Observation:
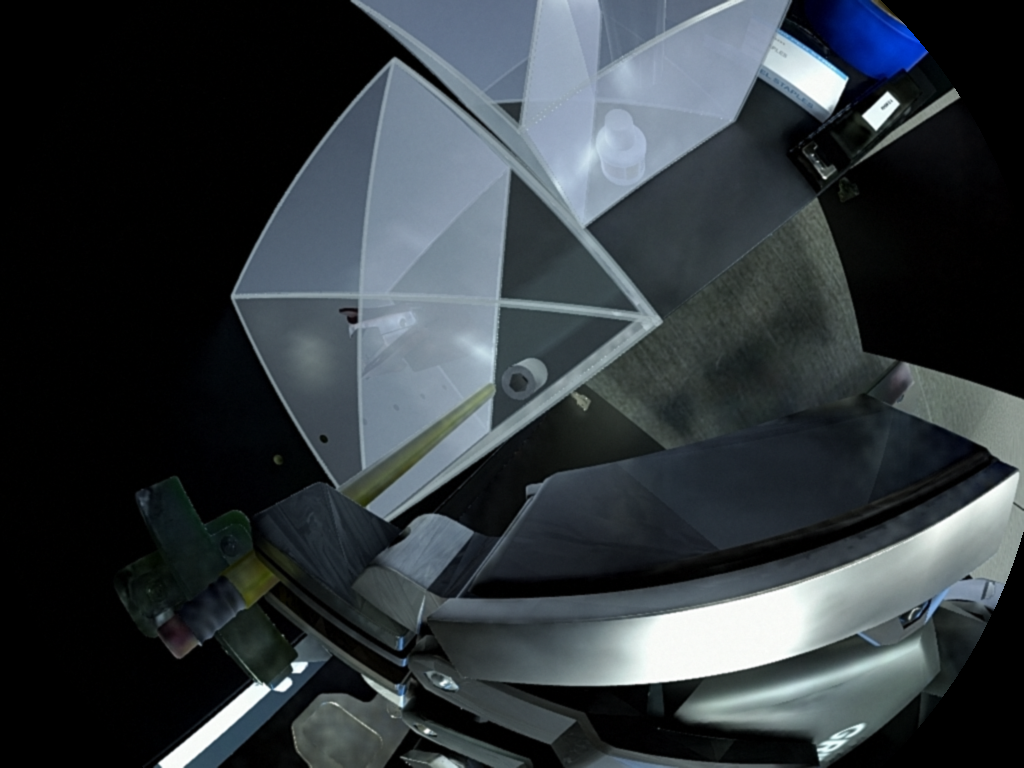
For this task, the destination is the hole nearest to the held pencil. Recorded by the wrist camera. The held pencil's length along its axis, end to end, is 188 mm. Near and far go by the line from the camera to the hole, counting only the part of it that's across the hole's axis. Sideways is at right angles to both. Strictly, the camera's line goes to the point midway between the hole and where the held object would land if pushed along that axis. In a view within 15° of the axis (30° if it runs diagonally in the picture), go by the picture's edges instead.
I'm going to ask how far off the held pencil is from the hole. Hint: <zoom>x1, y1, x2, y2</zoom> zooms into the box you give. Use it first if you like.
<zoom>460, 320, 560, 420</zoom>
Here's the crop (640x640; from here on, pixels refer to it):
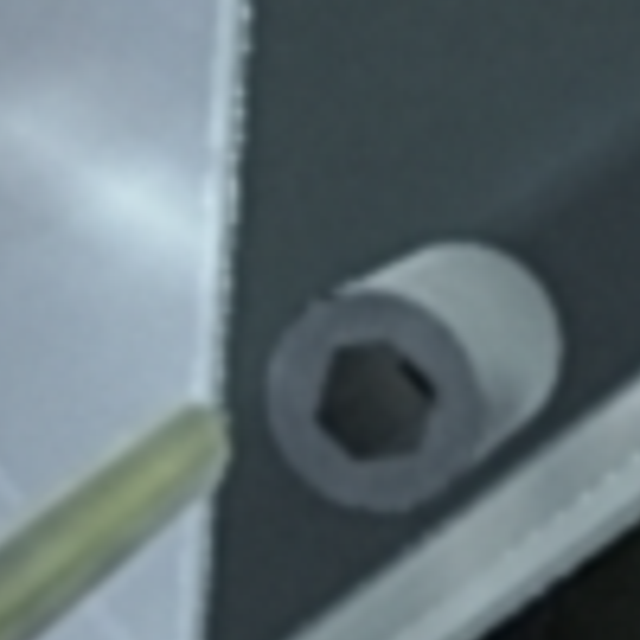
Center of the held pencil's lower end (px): (225, 415)
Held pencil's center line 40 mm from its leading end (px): (66, 538)
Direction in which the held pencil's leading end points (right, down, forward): [0.25, -0.22, 0.94]
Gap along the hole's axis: 33.0 mm
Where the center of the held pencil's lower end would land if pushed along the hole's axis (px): (342, 351)
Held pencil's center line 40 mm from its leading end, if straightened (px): (29, 523)
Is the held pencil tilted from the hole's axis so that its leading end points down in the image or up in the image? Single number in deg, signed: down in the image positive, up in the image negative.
-3
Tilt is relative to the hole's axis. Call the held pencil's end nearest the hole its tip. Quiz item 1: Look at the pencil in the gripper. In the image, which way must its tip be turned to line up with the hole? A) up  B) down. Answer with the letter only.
B
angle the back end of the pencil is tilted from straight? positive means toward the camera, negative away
+3°
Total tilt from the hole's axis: 4 degrees
